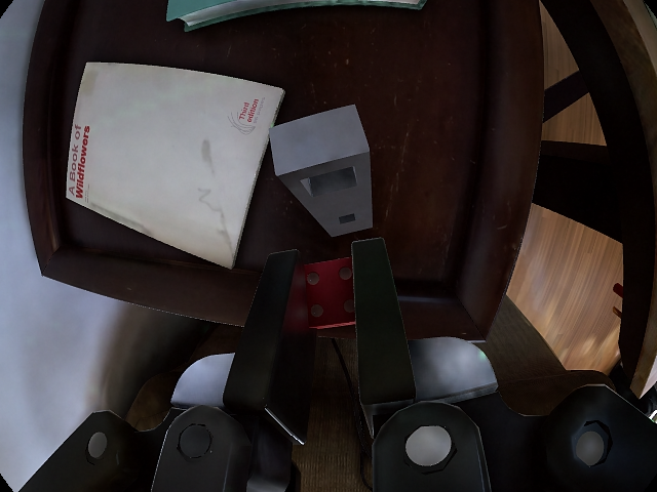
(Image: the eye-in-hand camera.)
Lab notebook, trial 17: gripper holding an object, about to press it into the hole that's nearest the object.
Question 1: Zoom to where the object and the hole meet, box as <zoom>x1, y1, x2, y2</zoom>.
<zoom>210, 140, 470, 400</zoom>
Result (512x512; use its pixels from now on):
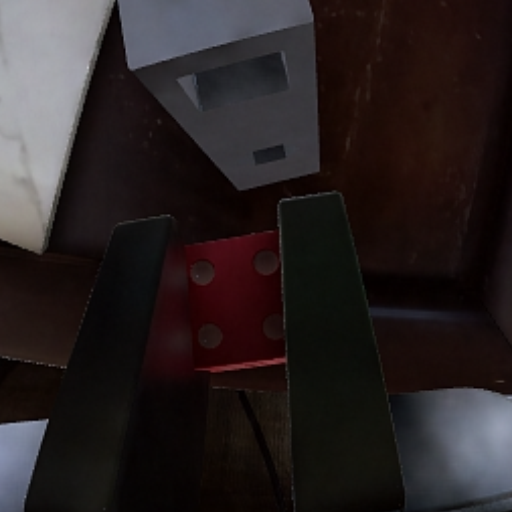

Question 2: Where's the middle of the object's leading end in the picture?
(240, 251)

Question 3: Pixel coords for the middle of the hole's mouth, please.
(237, 84)

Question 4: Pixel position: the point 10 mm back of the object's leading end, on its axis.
(250, 327)

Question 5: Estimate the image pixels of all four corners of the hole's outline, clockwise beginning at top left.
(175, 78), (283, 50), (290, 89), (200, 112)

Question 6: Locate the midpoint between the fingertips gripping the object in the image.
(241, 271)

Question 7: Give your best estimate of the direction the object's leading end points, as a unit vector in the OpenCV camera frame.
[-0.12, -0.94, 0.33]

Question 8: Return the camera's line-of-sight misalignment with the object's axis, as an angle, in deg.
76

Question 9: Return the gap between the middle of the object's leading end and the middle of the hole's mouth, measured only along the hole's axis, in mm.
26.1

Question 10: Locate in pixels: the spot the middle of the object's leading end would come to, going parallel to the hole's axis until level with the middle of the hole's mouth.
(201, 69)

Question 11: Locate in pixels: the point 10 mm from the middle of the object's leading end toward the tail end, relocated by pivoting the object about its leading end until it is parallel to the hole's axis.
(256, 326)

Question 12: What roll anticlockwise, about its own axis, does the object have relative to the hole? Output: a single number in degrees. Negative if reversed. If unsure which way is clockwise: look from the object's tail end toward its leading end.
-1

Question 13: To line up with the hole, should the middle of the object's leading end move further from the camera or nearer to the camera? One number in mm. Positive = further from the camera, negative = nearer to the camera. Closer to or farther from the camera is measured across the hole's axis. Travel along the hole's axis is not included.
8.4

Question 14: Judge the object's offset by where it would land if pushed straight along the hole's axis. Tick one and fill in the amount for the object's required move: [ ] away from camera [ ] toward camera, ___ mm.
Away from camera, 8.4 mm

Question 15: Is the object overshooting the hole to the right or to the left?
left

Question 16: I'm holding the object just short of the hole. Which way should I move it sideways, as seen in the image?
Right.

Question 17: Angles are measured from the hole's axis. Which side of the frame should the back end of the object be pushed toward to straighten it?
Right

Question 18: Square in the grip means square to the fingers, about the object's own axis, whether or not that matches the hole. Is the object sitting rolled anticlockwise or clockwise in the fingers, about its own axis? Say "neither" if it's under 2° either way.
neither

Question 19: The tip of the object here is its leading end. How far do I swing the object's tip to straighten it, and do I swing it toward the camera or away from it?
10°, toward the camera

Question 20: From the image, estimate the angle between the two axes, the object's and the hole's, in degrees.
10
